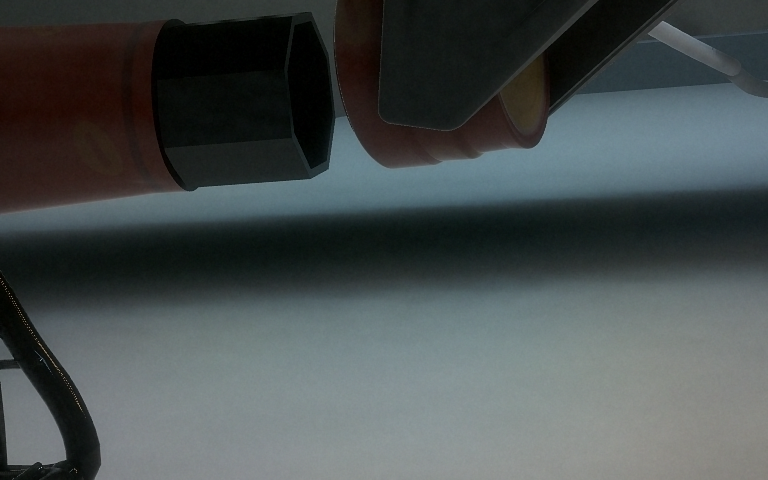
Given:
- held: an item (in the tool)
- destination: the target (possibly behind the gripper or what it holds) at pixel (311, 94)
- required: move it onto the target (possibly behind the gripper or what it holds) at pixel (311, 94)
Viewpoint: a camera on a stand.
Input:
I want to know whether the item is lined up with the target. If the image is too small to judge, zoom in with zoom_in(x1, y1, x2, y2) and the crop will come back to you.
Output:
zoom_in(200, 0, 520, 320)
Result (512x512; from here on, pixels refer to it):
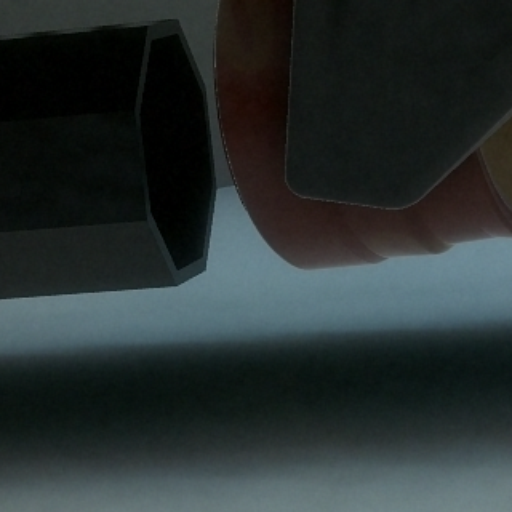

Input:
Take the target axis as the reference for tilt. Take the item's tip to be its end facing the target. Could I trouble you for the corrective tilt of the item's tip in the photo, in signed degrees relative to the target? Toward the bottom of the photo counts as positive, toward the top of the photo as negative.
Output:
-3°

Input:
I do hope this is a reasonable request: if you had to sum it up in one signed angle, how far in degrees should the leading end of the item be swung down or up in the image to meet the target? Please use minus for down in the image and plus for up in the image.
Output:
+3°

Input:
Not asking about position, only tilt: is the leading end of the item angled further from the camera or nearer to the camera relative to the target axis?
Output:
Further

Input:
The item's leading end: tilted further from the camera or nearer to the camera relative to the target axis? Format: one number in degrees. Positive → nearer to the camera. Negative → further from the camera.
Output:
-7

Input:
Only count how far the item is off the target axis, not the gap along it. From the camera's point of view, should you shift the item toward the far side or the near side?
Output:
The near side

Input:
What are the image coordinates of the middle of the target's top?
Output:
(177, 150)

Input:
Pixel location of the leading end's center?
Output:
(269, 109)

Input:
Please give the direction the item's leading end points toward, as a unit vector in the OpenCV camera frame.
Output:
[-0.93, 0.11, 0.36]

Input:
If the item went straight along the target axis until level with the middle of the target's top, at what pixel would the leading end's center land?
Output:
(179, 117)

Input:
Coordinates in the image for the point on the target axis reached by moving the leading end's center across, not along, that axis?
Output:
(268, 143)
